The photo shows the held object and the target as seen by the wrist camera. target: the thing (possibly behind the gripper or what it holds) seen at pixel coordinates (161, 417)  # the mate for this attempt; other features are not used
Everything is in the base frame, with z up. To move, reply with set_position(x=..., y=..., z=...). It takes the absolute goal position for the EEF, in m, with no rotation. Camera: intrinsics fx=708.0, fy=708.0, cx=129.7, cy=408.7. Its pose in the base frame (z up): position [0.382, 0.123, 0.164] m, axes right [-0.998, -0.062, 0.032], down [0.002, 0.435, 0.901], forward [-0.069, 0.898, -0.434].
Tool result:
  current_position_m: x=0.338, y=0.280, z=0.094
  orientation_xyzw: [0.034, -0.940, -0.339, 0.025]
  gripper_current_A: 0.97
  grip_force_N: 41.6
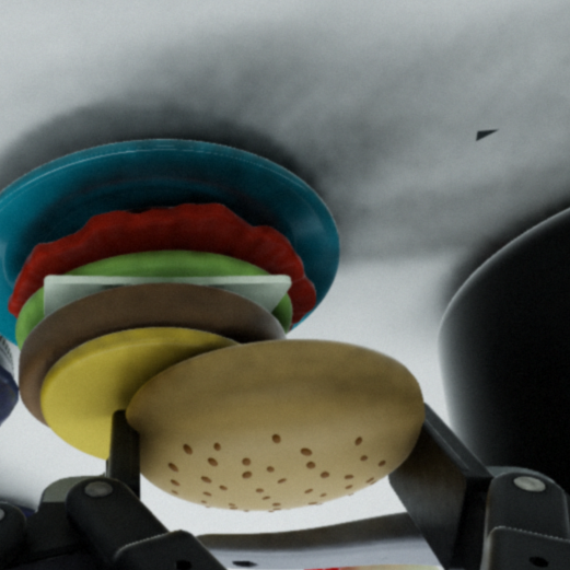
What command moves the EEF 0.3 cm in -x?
set_position(x=0.335, y=0.280, z=0.094)
